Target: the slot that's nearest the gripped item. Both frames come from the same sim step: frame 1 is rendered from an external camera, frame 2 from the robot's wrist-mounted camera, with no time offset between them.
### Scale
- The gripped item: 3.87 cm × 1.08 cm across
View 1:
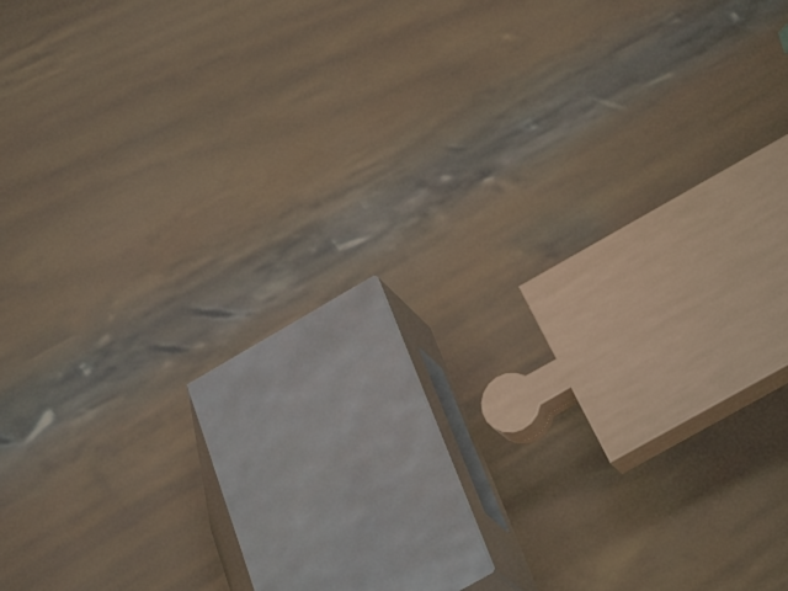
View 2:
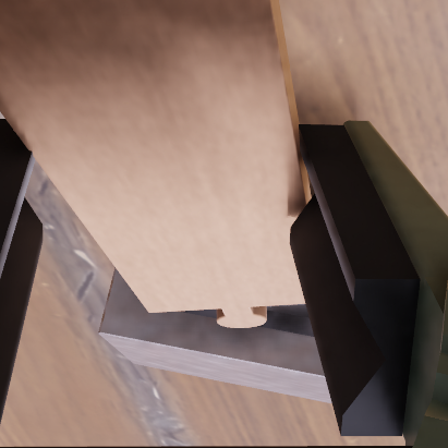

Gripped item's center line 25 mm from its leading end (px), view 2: (230, 272)
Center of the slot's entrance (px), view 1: (462, 438)
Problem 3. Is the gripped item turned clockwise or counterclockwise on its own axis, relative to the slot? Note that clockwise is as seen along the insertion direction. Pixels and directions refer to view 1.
Counterclockwise
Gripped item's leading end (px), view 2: (244, 305)
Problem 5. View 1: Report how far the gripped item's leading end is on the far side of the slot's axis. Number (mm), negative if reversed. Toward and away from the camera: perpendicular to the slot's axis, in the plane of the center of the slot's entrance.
-3.6
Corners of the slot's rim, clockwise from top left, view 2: (168, 260), (326, 288), (318, 337), (157, 307)
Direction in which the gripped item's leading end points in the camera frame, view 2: [0.14, 0.49, 0.86]
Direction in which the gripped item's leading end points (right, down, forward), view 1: [-0.86, 0.49, 0.14]
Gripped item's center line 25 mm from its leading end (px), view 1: (607, 358)
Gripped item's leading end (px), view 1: (491, 423)
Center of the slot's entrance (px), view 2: (241, 298)
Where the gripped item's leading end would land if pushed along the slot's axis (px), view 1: (459, 440)
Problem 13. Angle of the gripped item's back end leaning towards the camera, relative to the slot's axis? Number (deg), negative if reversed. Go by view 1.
-3
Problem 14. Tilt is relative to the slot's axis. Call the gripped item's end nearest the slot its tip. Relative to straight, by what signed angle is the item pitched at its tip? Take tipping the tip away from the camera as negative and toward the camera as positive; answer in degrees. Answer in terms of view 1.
+3°
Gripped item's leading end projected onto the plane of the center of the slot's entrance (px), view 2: (246, 311)
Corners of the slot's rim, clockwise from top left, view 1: (416, 344), (442, 368), (510, 534), (485, 512)
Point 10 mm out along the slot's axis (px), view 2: (236, 288)
